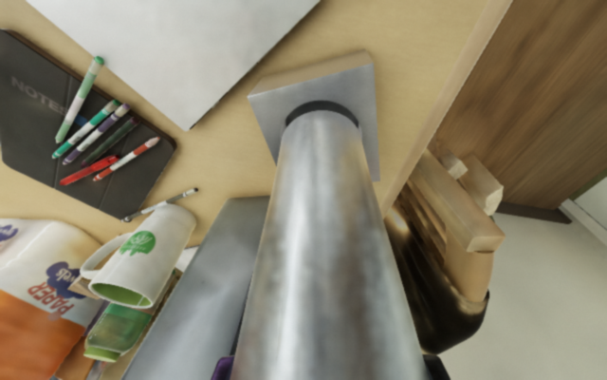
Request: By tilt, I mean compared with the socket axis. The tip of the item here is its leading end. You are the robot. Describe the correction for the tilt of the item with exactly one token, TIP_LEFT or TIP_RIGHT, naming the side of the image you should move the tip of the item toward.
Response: TIP_RIGHT
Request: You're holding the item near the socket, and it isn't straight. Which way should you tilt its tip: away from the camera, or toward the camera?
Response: away
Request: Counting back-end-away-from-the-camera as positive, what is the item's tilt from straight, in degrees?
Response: 5 degrees
